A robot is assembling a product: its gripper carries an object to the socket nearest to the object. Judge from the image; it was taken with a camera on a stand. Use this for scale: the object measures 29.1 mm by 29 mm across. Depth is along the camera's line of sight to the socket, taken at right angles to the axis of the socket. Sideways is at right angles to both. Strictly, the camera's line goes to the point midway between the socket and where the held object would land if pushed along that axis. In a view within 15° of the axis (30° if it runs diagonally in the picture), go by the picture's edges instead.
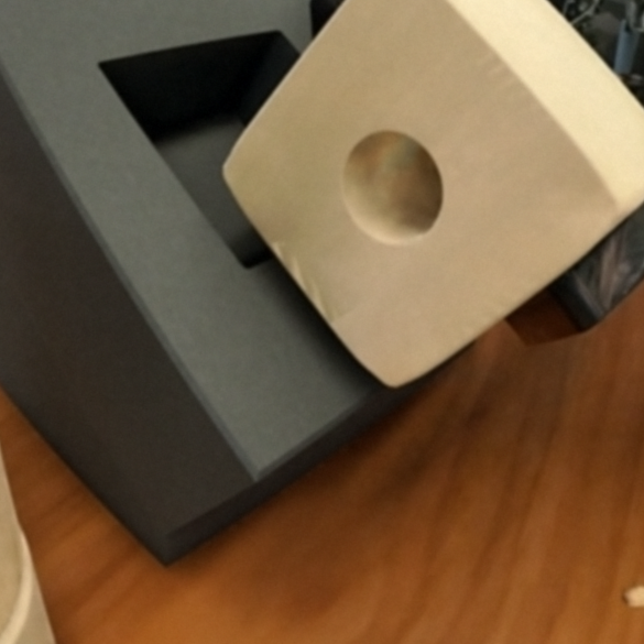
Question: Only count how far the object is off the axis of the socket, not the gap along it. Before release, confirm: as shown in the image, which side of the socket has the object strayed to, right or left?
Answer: Right

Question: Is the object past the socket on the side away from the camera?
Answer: No

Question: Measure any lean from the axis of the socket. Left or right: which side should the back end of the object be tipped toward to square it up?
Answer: Left

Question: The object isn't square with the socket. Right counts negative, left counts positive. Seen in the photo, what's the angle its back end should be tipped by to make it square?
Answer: 3°

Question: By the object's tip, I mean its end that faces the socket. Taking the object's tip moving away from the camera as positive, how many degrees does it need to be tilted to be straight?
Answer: 7°

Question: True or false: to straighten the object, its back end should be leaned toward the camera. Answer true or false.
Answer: true

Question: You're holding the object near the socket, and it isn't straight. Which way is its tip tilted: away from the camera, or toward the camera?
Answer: toward
